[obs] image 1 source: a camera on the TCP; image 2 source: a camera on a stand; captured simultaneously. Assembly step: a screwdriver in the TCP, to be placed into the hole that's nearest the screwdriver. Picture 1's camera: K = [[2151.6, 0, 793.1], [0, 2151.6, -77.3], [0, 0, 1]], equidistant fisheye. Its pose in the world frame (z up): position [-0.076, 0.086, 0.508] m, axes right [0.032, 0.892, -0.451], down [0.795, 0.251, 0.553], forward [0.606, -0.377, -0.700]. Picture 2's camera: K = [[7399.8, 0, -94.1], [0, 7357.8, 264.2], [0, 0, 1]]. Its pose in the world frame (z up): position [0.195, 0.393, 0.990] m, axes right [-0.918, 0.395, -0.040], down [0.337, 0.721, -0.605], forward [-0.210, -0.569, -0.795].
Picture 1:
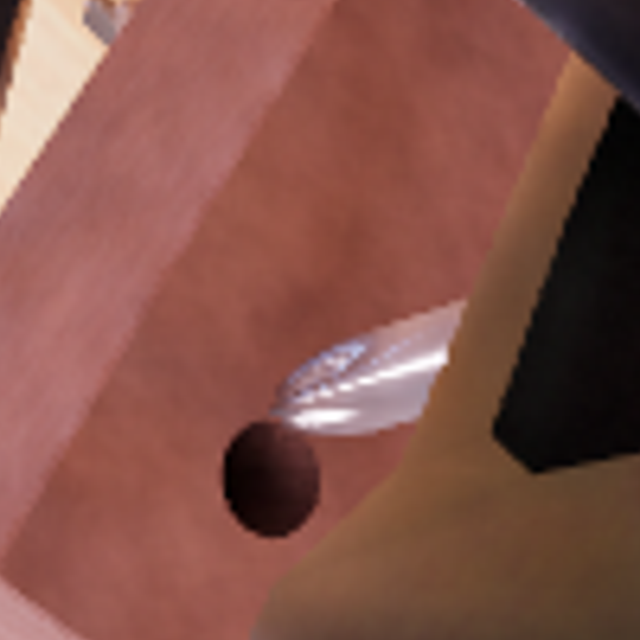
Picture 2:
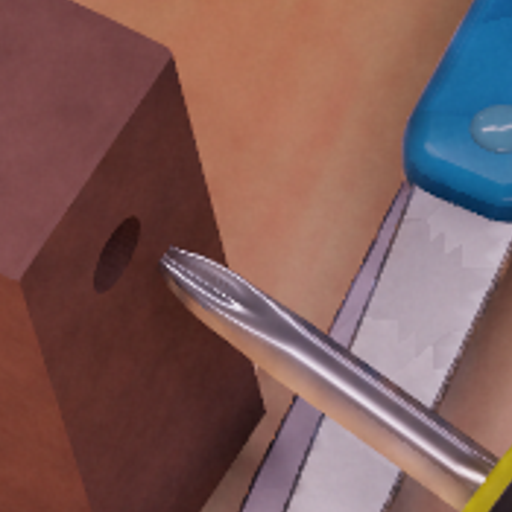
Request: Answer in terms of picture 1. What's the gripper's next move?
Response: Tilt the screwdriver's tail end 9° down in the image and 13° closer to the camera, pivoting on its leading end. Move the screwdriver 4.6 mm down in the image. Then slide it straight in.
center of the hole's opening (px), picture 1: x=271, y=479
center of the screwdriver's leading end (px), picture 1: x=283, y=408
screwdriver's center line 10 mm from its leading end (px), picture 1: x=395, y=373
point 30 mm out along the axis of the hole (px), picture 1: x=569, y=464
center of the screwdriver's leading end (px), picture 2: x=163, y=257
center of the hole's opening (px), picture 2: x=116, y=255
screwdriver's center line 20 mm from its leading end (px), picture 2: x=337, y=384
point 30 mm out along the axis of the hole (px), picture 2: x=394, y=394
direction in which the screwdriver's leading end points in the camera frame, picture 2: [-0.80, -0.59, 0.14]
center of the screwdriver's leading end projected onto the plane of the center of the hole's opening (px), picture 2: x=139, y=245
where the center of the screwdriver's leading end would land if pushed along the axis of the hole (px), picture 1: x=261, y=410
